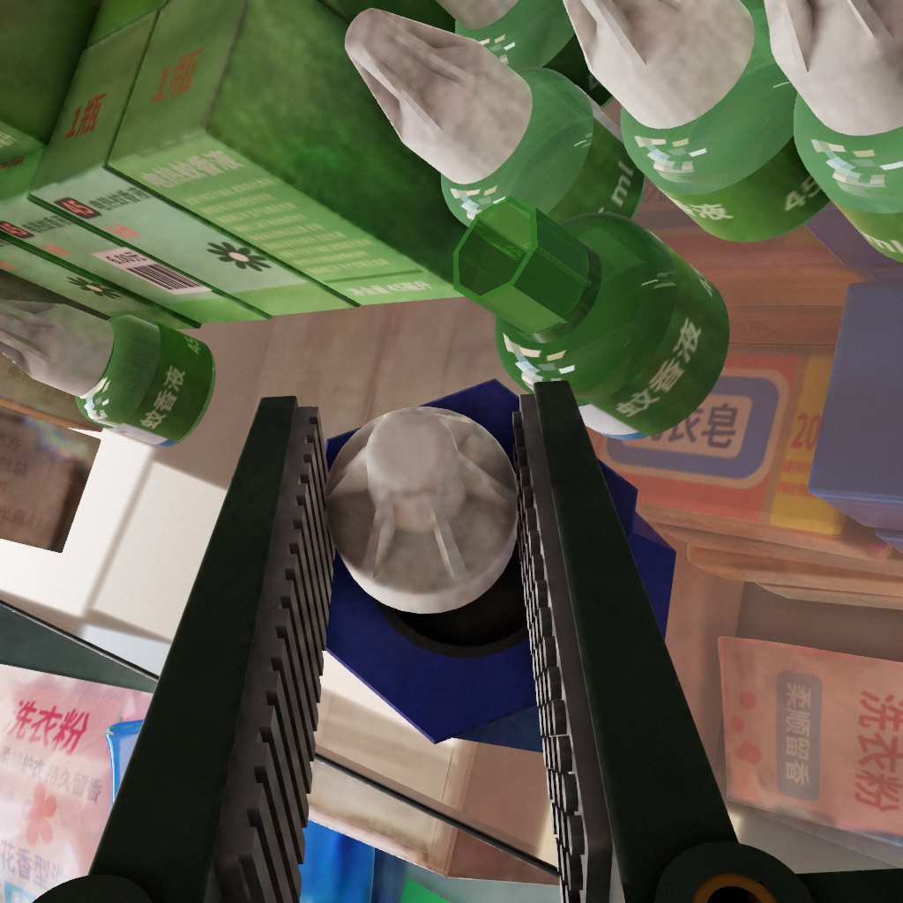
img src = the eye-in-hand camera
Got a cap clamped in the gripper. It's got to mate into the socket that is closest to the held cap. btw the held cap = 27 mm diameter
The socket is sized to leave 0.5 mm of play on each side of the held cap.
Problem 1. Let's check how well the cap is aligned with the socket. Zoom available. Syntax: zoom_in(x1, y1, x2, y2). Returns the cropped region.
zoom_in(210, 340, 720, 850)
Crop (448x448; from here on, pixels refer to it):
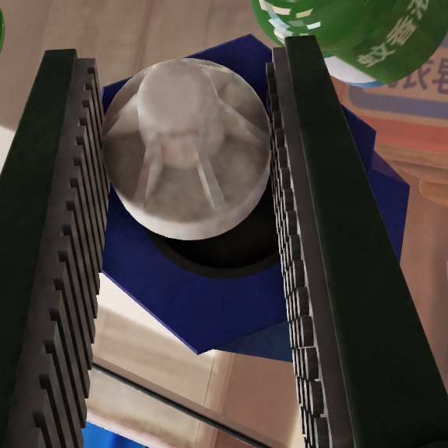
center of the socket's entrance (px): (225, 187)
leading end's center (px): (190, 160)
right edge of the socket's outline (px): (305, 186)
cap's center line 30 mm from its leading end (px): (180, 114)
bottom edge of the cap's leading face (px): (189, 240)
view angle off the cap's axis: 13°
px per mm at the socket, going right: 5.7
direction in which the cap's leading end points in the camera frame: [0.02, 0.28, 0.96]
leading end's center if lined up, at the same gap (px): (225, 182)
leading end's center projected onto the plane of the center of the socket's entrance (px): (192, 166)
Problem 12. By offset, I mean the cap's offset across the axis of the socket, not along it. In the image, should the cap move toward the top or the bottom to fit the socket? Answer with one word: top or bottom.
bottom
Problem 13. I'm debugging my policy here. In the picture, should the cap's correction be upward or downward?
Downward
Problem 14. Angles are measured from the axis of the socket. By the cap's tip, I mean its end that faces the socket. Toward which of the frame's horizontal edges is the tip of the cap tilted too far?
Toward the bottom edge
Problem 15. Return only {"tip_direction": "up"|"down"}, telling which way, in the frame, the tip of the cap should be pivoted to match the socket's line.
{"tip_direction": "up"}
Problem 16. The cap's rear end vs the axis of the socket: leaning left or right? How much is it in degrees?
0°
